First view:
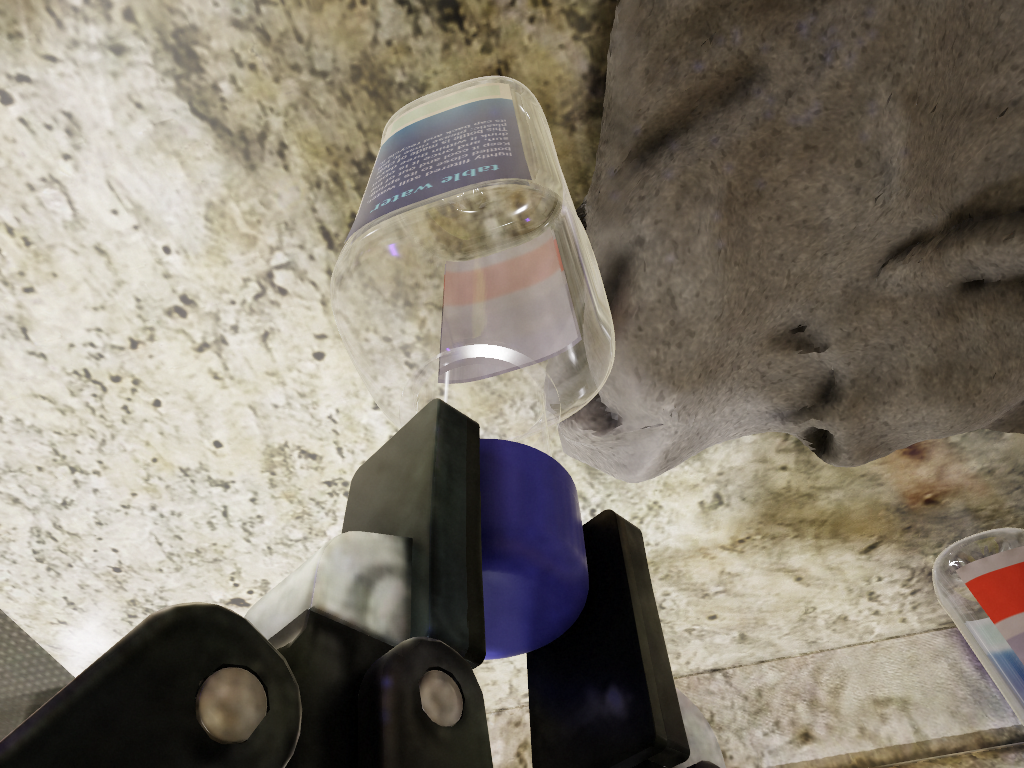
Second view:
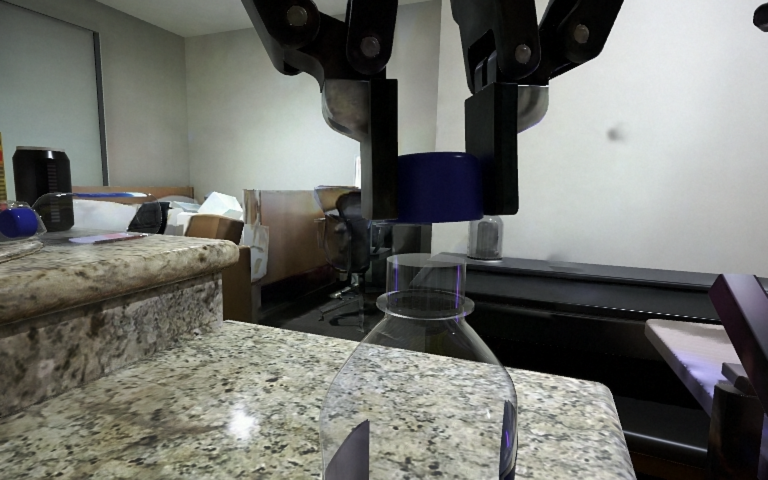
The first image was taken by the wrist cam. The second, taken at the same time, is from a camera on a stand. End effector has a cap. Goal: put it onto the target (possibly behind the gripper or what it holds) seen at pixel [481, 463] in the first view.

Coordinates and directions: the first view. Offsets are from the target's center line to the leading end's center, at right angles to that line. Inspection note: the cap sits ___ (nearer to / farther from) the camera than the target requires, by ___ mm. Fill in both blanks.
Nearer to, 2 mm
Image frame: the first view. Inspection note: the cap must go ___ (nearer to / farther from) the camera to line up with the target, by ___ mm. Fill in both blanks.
Farther from, 2 mm
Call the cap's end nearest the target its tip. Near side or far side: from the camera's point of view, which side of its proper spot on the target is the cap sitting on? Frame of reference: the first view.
Near side
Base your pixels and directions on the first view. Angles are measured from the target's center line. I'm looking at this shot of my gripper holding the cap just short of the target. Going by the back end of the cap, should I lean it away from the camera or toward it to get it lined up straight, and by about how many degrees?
Toward the camera, 5°
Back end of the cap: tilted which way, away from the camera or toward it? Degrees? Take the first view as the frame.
Away from the camera, 5°
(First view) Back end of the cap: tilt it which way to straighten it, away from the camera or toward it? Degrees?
Toward the camera, 5°
